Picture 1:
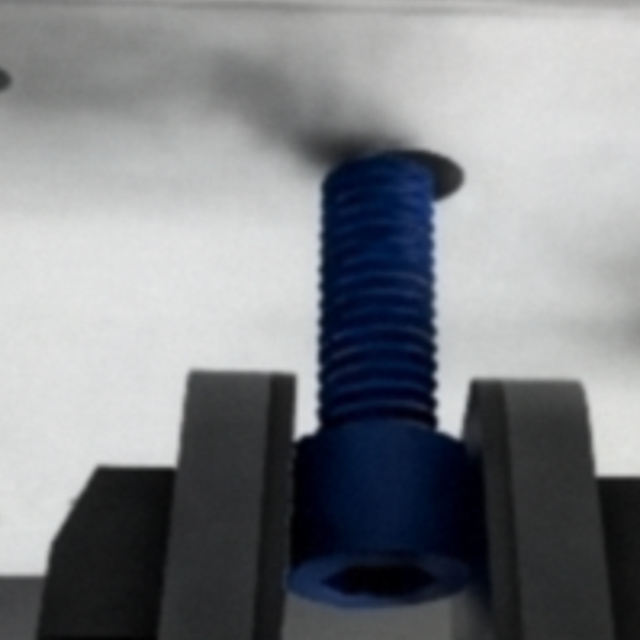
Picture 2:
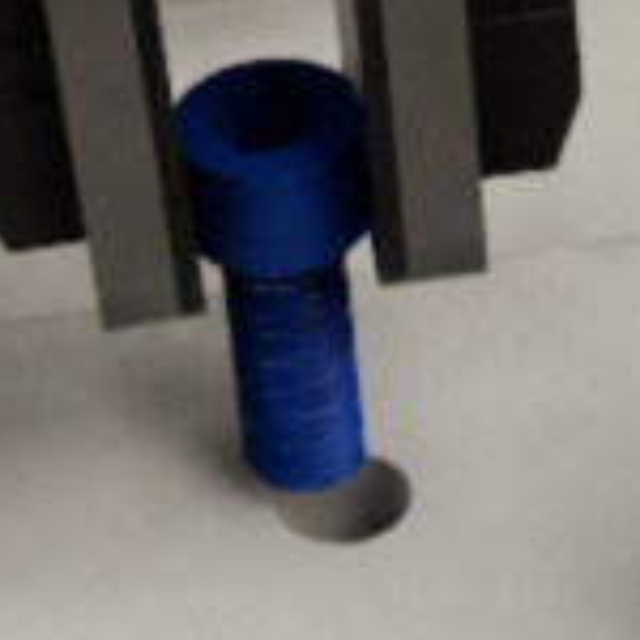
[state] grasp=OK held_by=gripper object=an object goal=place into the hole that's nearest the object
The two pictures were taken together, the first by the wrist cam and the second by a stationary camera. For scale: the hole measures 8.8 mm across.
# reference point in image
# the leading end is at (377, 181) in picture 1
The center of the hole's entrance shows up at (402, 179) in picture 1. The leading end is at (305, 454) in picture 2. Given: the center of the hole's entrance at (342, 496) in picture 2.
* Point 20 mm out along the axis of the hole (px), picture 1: (406, 444)
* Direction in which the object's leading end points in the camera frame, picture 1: [-0.03, -0.80, 0.59]
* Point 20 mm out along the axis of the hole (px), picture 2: (318, 263)
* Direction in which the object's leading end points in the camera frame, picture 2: [0.11, 0.71, 0.70]
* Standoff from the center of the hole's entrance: 1.6 mm
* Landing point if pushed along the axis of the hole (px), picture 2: (307, 473)
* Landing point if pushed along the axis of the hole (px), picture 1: (377, 161)

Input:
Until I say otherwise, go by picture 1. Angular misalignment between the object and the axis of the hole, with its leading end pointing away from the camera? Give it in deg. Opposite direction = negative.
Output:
0.6

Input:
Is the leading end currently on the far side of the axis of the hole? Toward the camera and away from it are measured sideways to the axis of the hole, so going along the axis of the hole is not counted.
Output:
No
